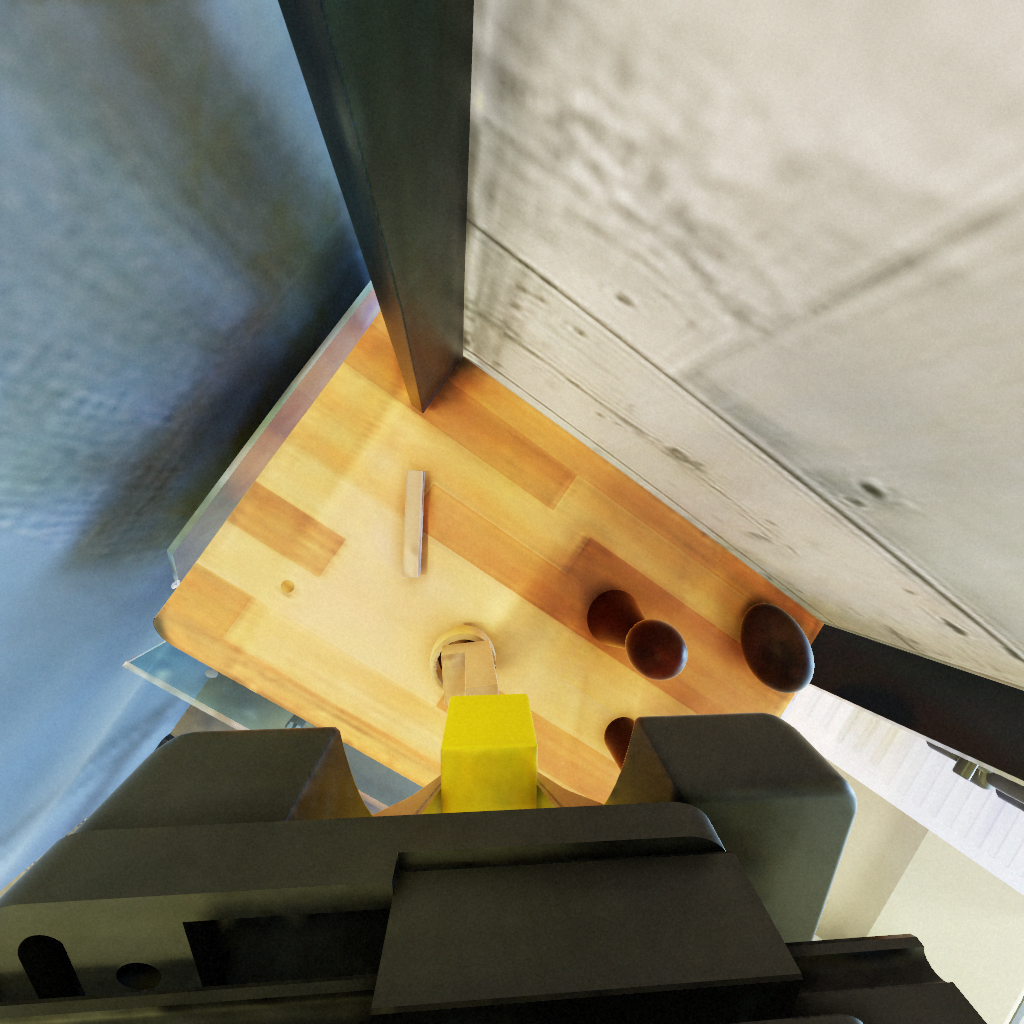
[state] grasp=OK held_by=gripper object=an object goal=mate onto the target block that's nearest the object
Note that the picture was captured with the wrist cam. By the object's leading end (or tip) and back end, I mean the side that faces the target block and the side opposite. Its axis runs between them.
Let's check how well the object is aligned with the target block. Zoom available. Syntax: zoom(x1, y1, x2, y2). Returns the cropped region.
zoom(370, 620, 660, 910)
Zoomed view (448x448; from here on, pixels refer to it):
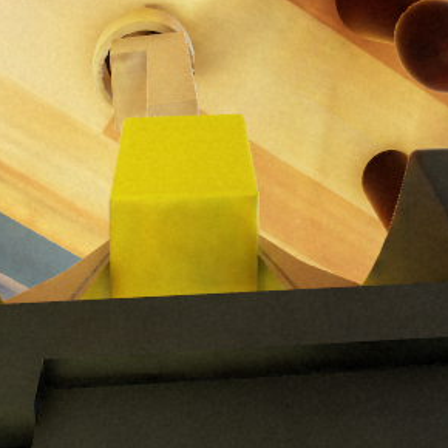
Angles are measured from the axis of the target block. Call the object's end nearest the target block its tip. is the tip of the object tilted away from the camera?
no
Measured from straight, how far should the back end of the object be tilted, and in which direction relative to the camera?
3°, toward the camera
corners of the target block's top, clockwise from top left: (145, 104), (196, 97), (204, 192), (153, 201)
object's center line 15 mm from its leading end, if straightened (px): (188, 279)
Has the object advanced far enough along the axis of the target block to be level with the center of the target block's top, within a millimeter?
no
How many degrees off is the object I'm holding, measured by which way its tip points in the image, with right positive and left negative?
4°
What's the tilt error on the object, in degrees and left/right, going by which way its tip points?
4° right
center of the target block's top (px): (175, 149)
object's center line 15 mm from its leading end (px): (184, 283)
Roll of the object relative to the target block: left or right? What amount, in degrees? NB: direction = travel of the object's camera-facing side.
right, 4 degrees
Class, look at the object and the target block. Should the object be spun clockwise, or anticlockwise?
anticlockwise
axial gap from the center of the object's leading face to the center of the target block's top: 35.6 mm
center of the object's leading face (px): (184, 231)
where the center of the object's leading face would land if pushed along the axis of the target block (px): (175, 148)
